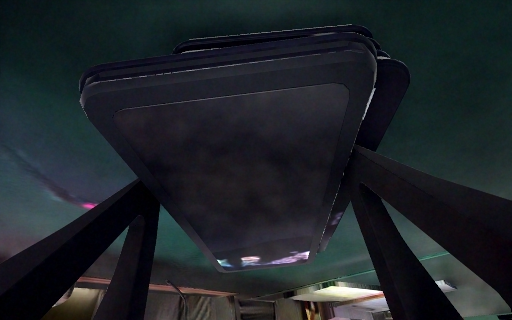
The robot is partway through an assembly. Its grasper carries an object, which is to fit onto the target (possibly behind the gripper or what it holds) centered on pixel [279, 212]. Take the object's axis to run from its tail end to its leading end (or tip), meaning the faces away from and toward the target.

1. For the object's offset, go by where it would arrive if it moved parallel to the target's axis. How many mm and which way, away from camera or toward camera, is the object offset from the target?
9.8 mm toward the camera.
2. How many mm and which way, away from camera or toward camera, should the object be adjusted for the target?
9.8 mm away from the camera.
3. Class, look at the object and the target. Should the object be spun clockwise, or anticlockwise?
clockwise
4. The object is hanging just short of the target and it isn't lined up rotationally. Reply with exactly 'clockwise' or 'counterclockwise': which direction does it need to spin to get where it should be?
clockwise
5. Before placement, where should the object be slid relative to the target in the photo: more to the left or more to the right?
It should be slid more to the right.
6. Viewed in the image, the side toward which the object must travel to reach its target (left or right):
Right
